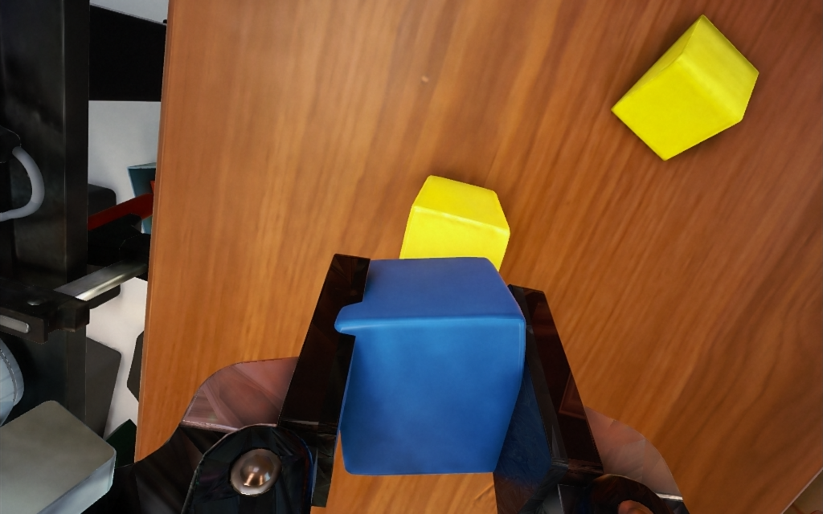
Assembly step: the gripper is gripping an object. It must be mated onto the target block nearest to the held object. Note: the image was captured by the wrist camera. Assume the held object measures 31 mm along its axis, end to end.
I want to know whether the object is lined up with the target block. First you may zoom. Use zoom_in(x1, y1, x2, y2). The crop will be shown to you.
zoom_in(310, 120, 650, 460)
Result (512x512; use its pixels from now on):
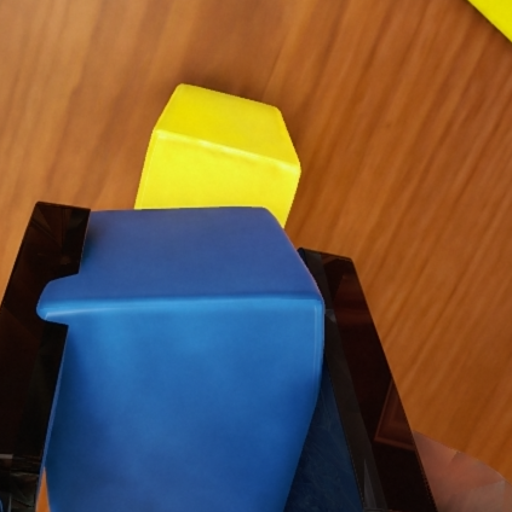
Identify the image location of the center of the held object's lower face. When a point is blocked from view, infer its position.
(169, 298)
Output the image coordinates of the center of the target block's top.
(208, 218)
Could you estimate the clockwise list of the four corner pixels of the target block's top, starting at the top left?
(151, 127), (305, 166), (260, 302), (119, 266)
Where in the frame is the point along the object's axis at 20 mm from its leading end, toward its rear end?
(175, 371)
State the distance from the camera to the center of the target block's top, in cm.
12.0 cm
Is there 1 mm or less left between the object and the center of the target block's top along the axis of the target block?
no
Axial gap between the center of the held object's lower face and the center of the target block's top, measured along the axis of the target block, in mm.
27.5 mm
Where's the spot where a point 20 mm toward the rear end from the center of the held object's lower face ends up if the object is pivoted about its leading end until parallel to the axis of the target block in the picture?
(154, 374)
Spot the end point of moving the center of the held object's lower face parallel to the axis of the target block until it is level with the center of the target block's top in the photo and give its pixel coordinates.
(182, 232)
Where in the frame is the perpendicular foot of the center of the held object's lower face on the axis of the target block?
(201, 282)
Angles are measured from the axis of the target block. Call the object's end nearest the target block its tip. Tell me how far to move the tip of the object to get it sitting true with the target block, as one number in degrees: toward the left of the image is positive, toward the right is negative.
-7°
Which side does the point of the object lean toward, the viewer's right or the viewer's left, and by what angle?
The viewer's left, 7°
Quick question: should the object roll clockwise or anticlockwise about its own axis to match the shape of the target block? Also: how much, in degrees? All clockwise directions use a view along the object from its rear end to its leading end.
14 degrees clockwise
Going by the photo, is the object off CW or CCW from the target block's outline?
It's off 14° CCW.
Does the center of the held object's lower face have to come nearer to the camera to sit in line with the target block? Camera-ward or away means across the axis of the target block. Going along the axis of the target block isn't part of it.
yes
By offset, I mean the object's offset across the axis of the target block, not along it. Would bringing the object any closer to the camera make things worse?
No
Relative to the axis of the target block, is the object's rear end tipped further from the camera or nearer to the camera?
nearer
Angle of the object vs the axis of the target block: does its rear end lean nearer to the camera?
yes
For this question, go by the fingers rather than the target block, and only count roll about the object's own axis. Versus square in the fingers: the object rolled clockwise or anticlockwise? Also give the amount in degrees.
13 degrees anticlockwise
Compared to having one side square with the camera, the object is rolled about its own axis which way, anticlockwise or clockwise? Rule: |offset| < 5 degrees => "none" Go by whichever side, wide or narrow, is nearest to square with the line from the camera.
none
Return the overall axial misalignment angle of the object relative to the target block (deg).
8
